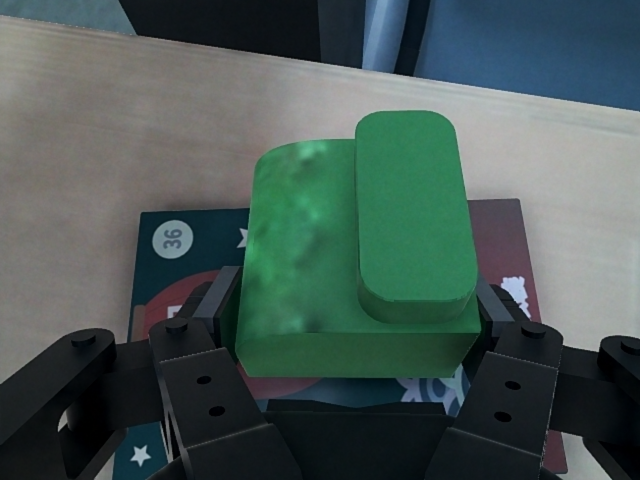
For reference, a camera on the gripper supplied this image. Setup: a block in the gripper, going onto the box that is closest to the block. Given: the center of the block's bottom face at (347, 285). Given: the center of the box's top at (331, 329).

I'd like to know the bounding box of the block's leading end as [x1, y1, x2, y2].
[247, 209, 452, 378]
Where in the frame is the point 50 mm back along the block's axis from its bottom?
(349, 198)
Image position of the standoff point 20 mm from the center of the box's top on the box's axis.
(330, 318)
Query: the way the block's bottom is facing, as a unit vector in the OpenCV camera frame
[0.04, 0.52, 0.85]
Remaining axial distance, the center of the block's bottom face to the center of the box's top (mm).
Unclear when looking along the axis: roughly 0 to 17 mm. A look from the side would help.
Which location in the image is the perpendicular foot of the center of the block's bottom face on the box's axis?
(330, 323)
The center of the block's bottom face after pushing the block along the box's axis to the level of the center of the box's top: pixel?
(347, 293)
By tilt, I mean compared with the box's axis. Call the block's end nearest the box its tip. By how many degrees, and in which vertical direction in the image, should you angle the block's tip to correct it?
12° up
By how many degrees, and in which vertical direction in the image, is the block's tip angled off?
12° down
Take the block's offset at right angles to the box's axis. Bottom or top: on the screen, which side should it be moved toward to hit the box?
bottom
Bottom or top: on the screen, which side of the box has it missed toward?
top
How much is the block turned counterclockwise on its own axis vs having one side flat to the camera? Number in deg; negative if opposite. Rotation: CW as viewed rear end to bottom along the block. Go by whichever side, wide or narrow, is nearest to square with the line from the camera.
2
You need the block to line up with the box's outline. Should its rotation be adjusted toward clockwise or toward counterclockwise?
It should be adjusted toward counterclockwise.
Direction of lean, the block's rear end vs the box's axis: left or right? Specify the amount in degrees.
0°
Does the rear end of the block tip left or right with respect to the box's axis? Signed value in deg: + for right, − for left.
0
